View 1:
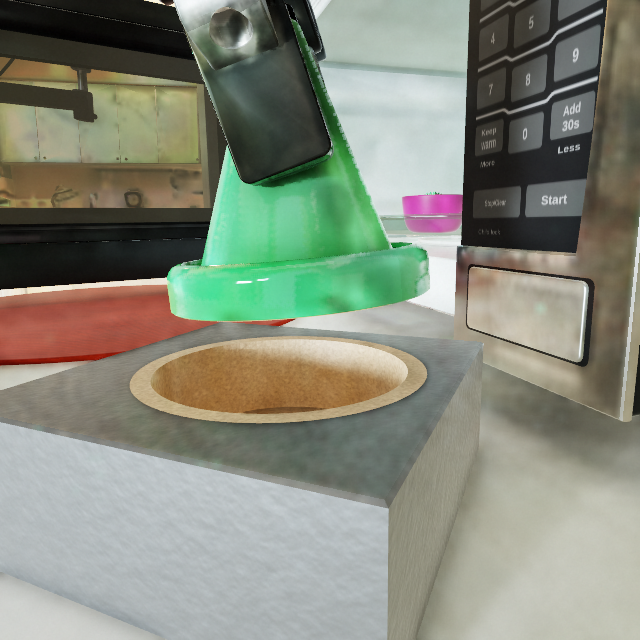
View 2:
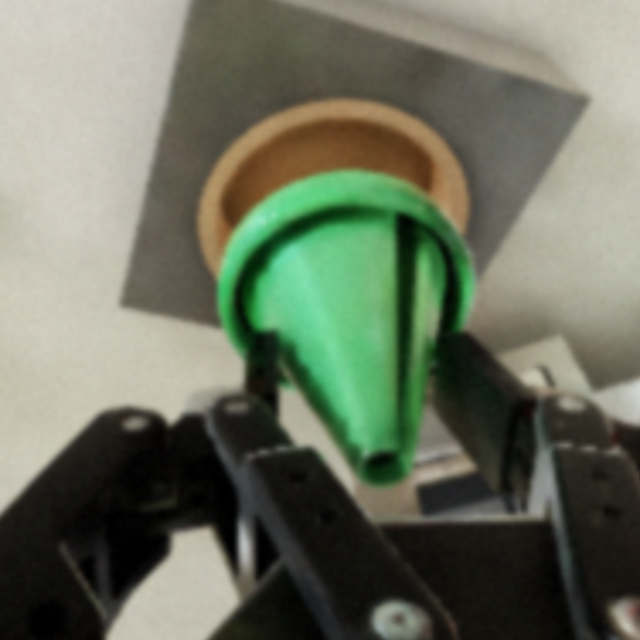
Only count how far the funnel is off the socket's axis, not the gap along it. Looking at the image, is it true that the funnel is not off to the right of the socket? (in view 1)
No
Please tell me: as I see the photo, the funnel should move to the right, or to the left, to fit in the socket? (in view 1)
To the left
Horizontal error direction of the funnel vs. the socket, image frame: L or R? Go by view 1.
R
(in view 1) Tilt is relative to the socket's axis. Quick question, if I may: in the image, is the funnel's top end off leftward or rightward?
It is off 4° leftward.
